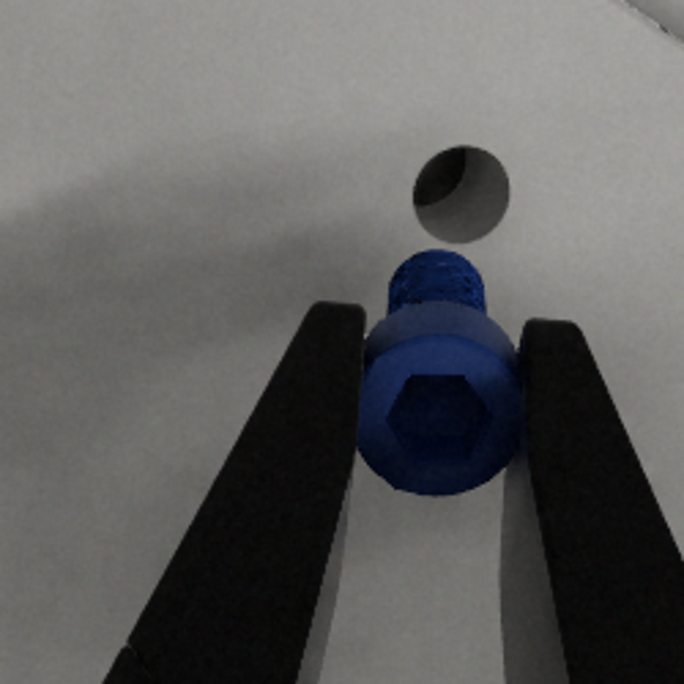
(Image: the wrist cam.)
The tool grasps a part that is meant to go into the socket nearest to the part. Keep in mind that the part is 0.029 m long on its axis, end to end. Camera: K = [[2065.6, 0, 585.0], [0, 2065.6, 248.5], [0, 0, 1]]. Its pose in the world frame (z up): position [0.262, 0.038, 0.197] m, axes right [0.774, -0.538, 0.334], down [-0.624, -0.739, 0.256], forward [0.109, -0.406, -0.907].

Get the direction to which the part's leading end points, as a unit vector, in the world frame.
[0.24, -0.12, -0.96]

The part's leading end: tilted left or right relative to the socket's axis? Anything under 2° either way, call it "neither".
right

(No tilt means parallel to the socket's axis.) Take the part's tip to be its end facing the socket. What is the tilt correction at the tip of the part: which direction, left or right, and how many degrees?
Left, 15°

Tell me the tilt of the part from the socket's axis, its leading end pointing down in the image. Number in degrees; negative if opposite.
-2

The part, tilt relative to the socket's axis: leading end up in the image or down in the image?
up

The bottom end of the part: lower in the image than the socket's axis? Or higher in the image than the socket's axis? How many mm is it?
5.9 mm lower

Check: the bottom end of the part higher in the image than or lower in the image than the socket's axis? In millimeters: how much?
5.9 mm lower

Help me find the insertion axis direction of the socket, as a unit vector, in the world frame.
[0.00, 0.00, -1.00]

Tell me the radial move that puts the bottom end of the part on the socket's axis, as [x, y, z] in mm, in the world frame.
[7.7, 1.8, 0.0]
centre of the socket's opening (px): (462, 195)
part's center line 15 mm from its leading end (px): (437, 353)
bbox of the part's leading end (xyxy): [388, 247, 484, 337]
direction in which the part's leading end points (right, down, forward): [-0.07, -0.30, 0.95]
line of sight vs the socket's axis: 21°
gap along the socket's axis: 9.9 mm
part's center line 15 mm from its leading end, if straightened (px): (486, 344)
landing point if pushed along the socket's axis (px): (407, 262)
